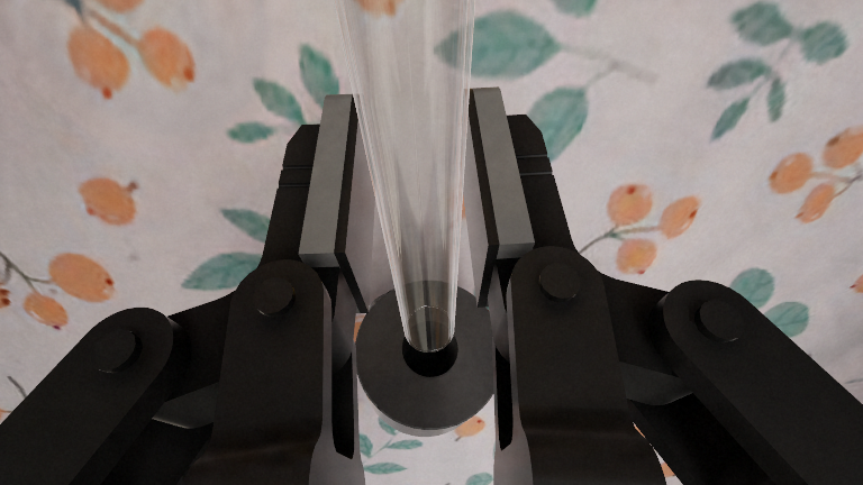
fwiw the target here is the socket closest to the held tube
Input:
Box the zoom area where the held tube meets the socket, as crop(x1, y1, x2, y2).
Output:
crop(340, 230, 550, 440)
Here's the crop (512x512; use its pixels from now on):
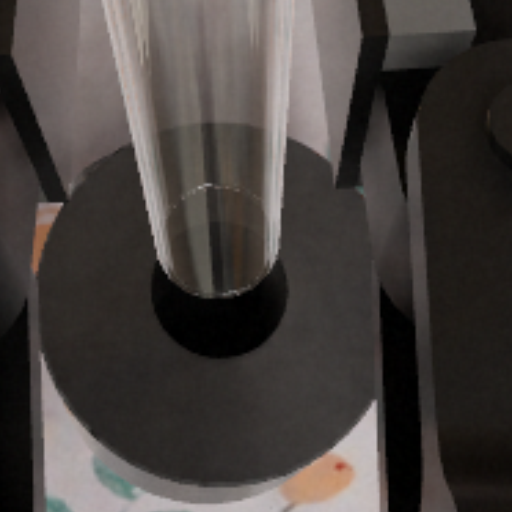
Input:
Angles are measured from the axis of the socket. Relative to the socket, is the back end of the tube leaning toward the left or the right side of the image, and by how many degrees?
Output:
Toward the left side, 6 degrees
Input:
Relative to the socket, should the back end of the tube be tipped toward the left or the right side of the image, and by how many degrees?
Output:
Toward the right side, 6 degrees
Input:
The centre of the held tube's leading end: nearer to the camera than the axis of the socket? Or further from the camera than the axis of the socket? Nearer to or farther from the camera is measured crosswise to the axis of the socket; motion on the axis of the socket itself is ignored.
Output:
further
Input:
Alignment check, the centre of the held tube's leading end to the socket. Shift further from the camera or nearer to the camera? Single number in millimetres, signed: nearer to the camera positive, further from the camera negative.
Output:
7
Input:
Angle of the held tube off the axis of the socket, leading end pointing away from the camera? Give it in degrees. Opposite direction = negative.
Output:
-3
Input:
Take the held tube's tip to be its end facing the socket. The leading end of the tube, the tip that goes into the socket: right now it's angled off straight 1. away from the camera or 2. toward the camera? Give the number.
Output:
2
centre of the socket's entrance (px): [219, 287]
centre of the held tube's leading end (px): [217, 239]
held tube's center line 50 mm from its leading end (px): [205, 84]
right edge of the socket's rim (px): [286, 303]
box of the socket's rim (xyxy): [150, 221, 287, 358]
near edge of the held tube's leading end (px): [203, 298]
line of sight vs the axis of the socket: 15 degrees
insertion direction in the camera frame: [-0.07, 0.48, 0.88]
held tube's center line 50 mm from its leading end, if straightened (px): [243, 112]
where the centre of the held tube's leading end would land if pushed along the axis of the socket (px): [216, 242]
